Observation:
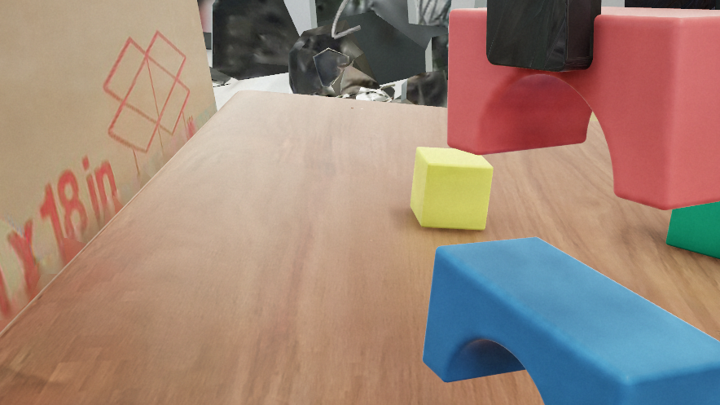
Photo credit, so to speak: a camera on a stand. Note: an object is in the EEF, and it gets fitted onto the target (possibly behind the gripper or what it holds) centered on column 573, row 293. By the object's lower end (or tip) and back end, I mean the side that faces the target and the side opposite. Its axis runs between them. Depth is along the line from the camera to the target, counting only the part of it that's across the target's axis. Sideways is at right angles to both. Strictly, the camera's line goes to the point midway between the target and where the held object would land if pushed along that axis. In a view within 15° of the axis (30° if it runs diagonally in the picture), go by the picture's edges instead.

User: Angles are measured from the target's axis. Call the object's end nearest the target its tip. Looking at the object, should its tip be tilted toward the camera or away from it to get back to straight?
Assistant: away
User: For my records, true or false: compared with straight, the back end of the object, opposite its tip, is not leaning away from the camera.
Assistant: False
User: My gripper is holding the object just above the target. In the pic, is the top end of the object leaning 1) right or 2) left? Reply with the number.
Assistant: 2
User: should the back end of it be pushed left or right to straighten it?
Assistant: right
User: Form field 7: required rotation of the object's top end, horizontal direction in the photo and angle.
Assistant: Right, 6°
